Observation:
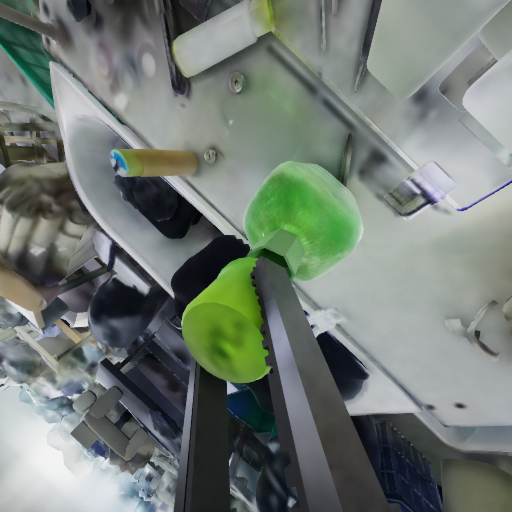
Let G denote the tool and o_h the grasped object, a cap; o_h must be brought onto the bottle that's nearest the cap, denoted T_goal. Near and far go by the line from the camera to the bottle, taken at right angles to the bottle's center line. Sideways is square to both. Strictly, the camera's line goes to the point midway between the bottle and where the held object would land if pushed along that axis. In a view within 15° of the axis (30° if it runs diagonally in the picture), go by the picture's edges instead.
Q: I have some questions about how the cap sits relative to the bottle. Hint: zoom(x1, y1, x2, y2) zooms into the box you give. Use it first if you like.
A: zoom(150, 230, 350, 430)
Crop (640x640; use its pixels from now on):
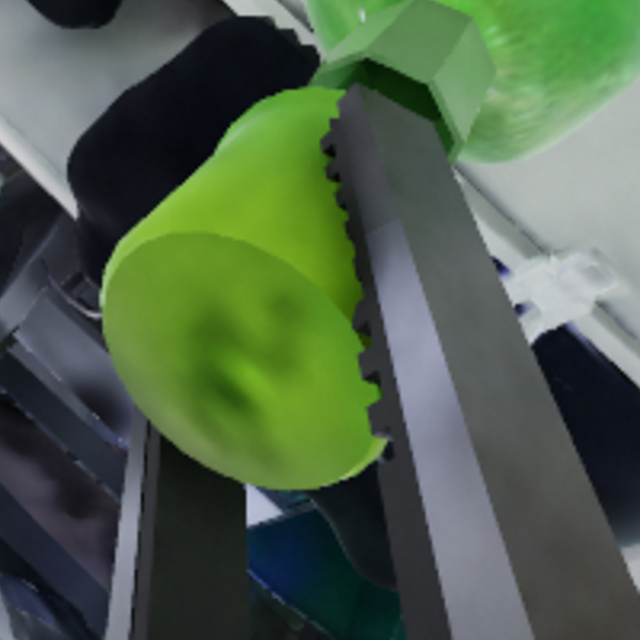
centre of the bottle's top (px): (374, 131)
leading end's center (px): (327, 202)
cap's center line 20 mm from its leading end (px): (266, 282)
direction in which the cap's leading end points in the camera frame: [0.34, -0.29, 0.89]
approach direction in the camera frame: [0.39, -0.42, 0.82]
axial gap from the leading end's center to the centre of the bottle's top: 17.3 mm
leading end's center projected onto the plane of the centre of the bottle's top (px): (367, 143)
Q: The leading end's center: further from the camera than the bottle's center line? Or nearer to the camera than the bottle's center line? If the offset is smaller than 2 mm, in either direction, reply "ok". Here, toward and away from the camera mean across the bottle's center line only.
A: further
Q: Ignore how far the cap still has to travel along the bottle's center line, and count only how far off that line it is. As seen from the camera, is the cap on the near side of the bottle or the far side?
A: far
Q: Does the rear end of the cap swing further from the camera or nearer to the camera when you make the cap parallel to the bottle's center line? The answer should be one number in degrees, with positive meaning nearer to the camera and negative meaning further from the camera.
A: -9
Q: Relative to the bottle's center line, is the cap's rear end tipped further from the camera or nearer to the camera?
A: nearer
